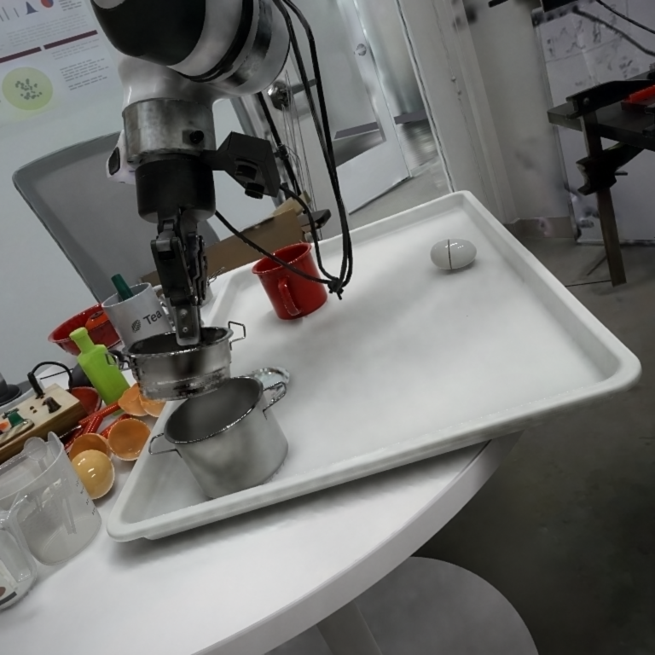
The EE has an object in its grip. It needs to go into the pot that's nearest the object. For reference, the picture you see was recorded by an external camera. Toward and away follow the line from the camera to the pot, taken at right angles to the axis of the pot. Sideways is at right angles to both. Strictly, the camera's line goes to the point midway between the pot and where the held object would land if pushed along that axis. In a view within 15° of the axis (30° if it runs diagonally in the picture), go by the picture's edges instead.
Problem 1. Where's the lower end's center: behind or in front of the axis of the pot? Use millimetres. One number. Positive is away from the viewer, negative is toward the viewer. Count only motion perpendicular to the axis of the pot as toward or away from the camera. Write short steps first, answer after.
Lower end at x=186, y=386, pot at x=213, y=407
Gap along the axis ≈ 16.8 mm
Pushed straight in, it lands at x=194, y=401
Its miss has a component of 14.2 px away from the viewer
Scale that way ≈ 0.45 px/mm
Offset = 14.2 / 0.45 = 31.6 mm
=> +31.6

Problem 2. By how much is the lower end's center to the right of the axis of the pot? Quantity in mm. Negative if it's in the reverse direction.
-11.7

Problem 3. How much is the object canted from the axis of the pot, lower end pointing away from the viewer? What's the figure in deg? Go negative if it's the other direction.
-6

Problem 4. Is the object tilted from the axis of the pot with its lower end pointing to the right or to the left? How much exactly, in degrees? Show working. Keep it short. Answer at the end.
Lower end at x=186, y=386
30 mm back along its center line: x=181, y=355
If it were straight, that would be at x=171, y=359
The difference has a component of 10.2 px to the right
At about 1.13 px/mm, that's 10.2 / 1.13 = 9.0 mm
Its top leans asin(9.0 / 30) = 17° that way, so its lower end points to the left
=> left, 17 deg
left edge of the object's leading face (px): x=142, y=396
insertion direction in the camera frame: [0.36, 0.85, 0.39]
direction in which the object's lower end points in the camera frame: [0.12, 0.97, 0.21]
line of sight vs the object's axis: 74 deg
